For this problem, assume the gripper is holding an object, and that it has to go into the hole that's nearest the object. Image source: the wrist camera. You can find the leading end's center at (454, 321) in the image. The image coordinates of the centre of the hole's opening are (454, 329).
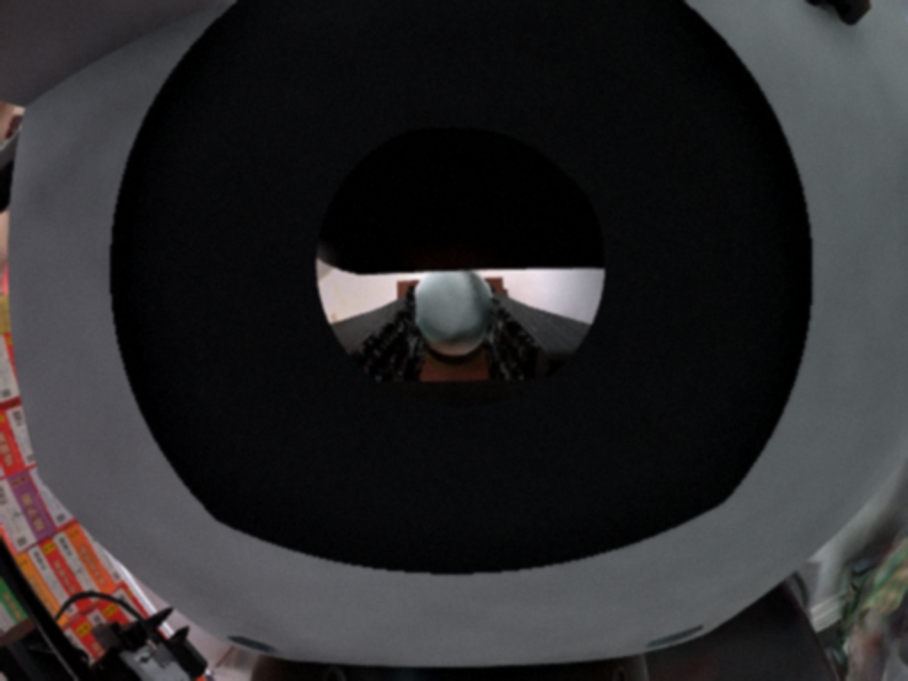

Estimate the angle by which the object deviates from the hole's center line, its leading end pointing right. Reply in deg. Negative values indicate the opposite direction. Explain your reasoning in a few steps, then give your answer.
Leading end at (454, 321)
20 mm back along its center line: (452, 307)
If it were straight, that would be at (454, 310)
The difference has a component of 1.4 px left
At about 3.36 px/mm, that's 1.4 / 3.36 = 0.4 mm
Its rear end leans asin(0.4 / 20) = 1° that way, so its leading end points right
=> 1
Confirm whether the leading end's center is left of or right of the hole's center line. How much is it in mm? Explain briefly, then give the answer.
Leading end at (454, 321), hole at (454, 329)
Gap along the axis ≈ 6.6 mm
Pushed straight in, it lands at (454, 324)
Its miss has a component of 0.9 px left
Scale that way ≈ 2.77 px/mm
Offset = 0.9 / 2.77 = 0.3 mm
=> 0.3 mm left
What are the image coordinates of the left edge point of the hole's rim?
(419, 330)
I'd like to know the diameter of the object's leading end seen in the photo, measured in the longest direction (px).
68
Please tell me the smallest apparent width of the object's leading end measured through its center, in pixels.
66
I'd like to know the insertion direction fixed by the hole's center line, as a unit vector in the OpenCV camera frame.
[0.00, 0.12, 0.99]
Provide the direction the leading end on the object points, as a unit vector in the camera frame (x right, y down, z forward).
[0.02, 0.17, 0.99]
